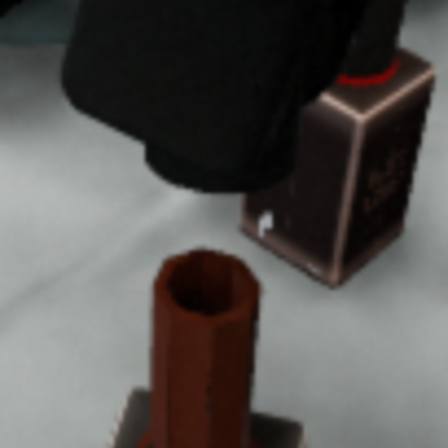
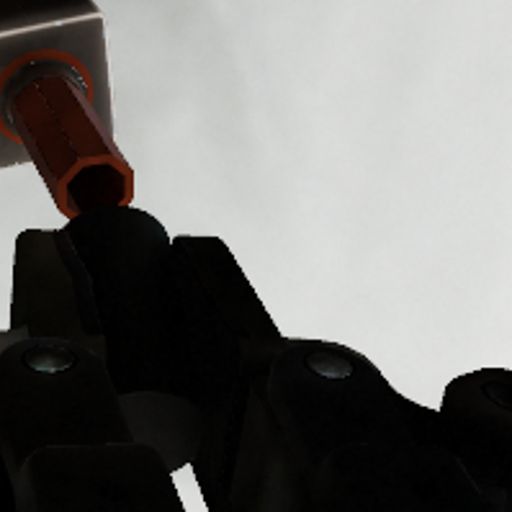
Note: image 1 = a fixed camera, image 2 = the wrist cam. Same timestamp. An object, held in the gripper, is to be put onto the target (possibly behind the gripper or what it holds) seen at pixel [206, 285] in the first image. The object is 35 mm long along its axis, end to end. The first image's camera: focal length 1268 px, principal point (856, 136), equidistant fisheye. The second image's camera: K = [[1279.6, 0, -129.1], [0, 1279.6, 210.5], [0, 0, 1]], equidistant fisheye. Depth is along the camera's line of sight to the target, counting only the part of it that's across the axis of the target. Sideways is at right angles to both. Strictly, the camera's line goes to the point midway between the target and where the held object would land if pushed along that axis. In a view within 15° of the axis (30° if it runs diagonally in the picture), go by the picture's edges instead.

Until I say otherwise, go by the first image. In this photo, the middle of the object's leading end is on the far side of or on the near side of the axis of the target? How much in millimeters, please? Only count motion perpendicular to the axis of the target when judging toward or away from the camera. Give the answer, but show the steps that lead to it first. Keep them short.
The first image: leading end at (221, 158), target at (206, 285)
The second image: leading end at (110, 251), target at (96, 191)
Let g be the gap along the axis, d the offset away from the first image's camera, and s the offset to the right in the first image
s ≈ 0.5 mm
In the first image it looks 13.4 mm out along the axis: 0.73 g + 0.69 d = 13.4
In the second image it looks -2.4 mm across the axis (right is positive): -0.98 d + 0.18 s = -2.4
Solving: g = 16.0 mm, d = 2.5 mm
=> Far side, 2.5 mm

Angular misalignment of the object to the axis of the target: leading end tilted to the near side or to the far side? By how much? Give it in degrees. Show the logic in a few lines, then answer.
If it were straight, the object would be seen about 52° from end-on
It's seen about 64° from end-on
Its rear end leans 64 - 52 = 12° to the far side, so its leading end points to the near side
=> Near side, 12°

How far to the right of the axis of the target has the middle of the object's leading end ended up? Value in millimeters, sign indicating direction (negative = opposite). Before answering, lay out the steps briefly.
Leading end at (221, 158), target at (206, 285)
Gap along the axis ≈ 16.1 mm
Pushed straight on, it lands at (212, 270)
Its miss has a component of 4.6 px right
Scale that way ≈ 8.59 px/mm
Offset = 4.6 / 8.59 = 0.5 mm
=> +0.5

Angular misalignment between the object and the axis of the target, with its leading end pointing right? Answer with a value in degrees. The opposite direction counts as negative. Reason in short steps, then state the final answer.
Leading end at (221, 158)
10 mm back along its center line: (224, 70)
If it were straight, that would be at (230, 80)
The difference has a component of 6.5 px left
At about 9.48 px/mm, that's 6.5 / 9.48 = 0.7 mm
Its rear end leans asin(0.7 / 10) = 4° that way, so its leading end points right
=> +4

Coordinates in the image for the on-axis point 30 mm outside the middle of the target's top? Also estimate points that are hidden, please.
(227, 61)

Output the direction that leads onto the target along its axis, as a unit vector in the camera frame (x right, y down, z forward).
[-0.36, 0.79, 0.49]

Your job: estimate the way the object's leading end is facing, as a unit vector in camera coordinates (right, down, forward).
[-0.22, 0.91, 0.35]

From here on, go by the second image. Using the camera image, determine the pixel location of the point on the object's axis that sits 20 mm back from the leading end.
(126, 352)

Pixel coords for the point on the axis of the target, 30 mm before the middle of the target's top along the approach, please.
(160, 303)

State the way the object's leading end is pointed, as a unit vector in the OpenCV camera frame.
[0.04, -0.62, 0.78]

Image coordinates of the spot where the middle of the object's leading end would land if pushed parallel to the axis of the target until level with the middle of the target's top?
(79, 194)
